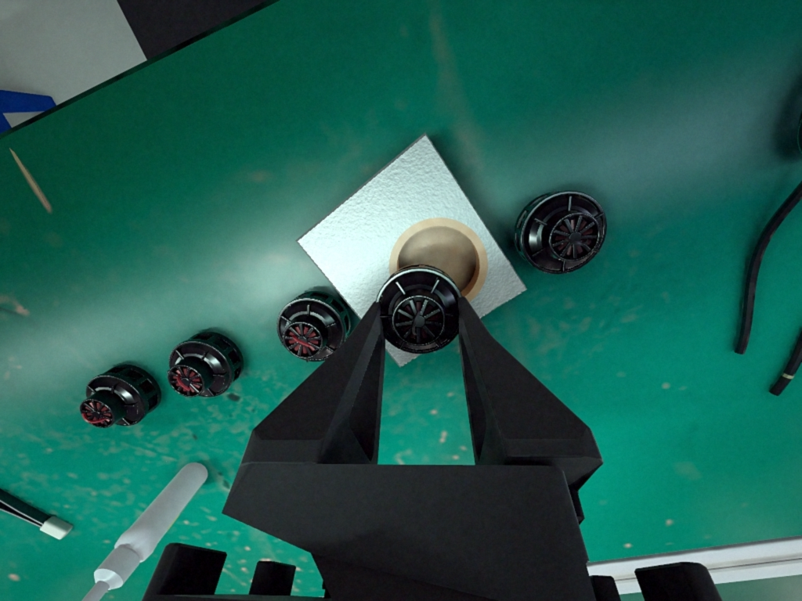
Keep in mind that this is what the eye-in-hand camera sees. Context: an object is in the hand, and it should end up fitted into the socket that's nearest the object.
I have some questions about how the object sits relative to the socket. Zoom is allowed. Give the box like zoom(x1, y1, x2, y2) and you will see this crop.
zoom(290, 200, 500, 410)
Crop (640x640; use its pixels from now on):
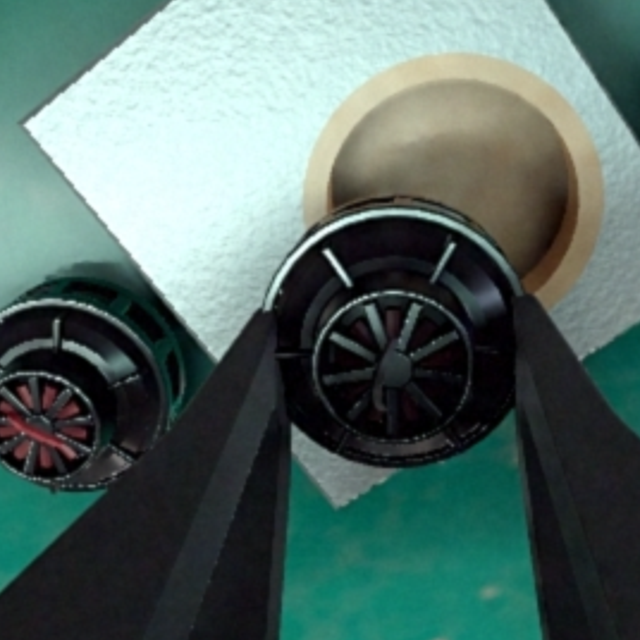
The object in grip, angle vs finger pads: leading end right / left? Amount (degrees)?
1° left
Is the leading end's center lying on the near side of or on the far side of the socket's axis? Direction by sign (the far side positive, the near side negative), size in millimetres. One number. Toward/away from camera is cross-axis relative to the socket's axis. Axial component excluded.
15.5
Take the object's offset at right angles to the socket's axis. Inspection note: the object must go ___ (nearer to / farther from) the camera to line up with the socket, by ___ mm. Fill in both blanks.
Nearer to, 15.5 mm
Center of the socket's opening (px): (451, 207)
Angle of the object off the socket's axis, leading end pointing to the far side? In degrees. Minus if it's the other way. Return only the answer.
4
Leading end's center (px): (396, 316)
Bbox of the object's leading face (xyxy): [274, 194, 520, 430]
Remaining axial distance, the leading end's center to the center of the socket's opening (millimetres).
Unclear when looking along the axis: about 0 to 16 mm. A side view would settle it.
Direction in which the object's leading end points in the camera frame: [0.07, -0.25, 0.96]
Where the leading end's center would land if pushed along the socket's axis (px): (396, 303)
